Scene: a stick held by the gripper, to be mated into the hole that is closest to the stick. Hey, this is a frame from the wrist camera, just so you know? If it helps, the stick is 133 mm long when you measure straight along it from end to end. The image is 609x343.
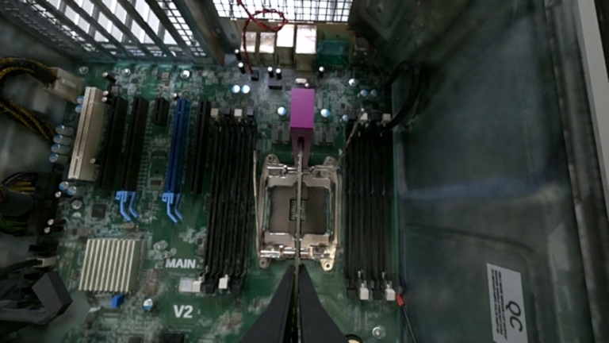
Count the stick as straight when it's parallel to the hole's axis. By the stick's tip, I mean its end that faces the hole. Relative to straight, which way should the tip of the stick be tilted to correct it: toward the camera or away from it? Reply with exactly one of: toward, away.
toward
